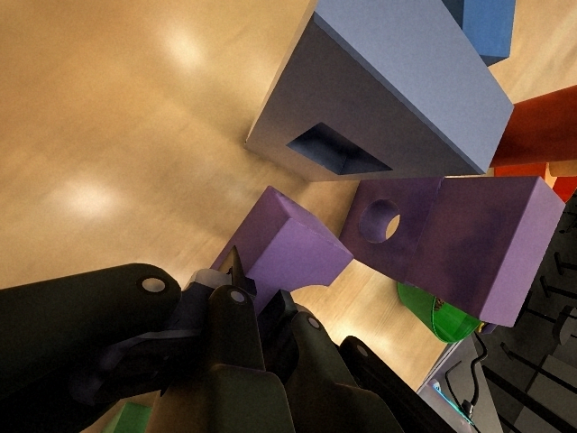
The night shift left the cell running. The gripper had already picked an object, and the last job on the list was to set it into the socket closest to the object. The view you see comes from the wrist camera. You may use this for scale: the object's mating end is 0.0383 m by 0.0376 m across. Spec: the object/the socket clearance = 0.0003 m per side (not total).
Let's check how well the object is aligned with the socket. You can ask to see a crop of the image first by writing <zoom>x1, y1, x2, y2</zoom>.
<zoom>180, 30, 540, 390</zoom>
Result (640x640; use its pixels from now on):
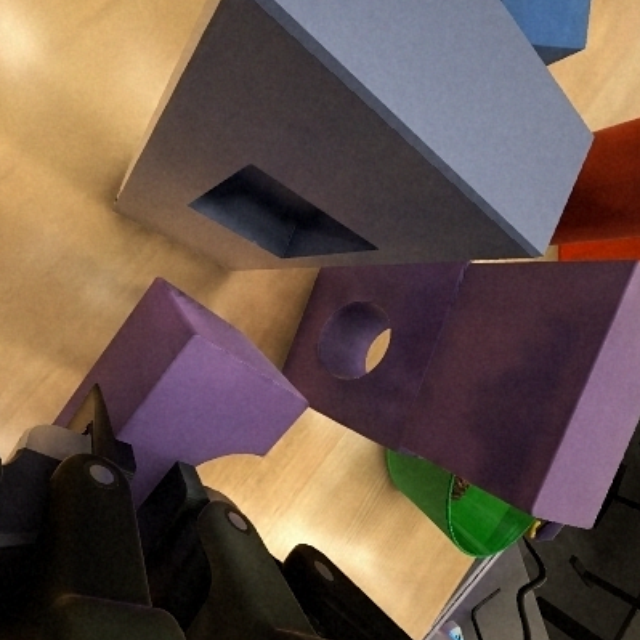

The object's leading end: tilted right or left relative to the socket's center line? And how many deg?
16° right

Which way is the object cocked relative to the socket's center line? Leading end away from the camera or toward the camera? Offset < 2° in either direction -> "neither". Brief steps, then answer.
If it were straight, the object would be seen about 89° from end-on
It's seen about 97° from end-on
Its back end leans 97 - 89 = 8° away from the camera, so its leading end points toward the camera
Final answer: Toward

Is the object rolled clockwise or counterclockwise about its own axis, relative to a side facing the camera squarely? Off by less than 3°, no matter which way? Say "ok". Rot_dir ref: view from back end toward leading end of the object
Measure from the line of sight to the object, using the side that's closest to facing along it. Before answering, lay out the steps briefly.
Across its leading end, its midline runs from (173,296) to (273,362)
Square to the camera, that would run from (173,289) to (286,378)
So it's rolled about 35° clockwise
Final answer: Clockwise

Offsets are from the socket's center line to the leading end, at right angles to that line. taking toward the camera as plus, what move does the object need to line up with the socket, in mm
-3.0 mm

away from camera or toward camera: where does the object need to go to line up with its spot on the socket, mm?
away from camera, 3.0 mm

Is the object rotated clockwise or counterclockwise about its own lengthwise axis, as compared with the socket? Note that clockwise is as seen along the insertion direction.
Clockwise

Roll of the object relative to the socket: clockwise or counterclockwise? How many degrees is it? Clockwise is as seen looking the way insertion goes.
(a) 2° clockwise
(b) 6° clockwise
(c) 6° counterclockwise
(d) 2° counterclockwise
b

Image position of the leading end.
(228,333)

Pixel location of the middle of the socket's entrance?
(271,224)

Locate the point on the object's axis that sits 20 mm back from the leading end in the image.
(183,389)

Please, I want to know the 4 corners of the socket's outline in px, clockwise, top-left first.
(186,205), (251,162), (380,249), (281,258)

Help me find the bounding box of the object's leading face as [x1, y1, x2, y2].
[157, 274, 313, 403]

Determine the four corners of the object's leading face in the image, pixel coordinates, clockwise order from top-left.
(157,274), (245,333), (313,403), (197,331)

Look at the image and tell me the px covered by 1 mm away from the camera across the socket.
1.4

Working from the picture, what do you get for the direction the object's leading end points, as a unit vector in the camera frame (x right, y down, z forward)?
[0.60, -0.78, -0.19]

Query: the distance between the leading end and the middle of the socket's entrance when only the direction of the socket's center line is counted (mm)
31.4

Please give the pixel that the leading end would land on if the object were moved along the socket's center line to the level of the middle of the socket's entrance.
(274,221)

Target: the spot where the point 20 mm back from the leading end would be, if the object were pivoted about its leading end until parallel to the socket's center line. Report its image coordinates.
(200,403)
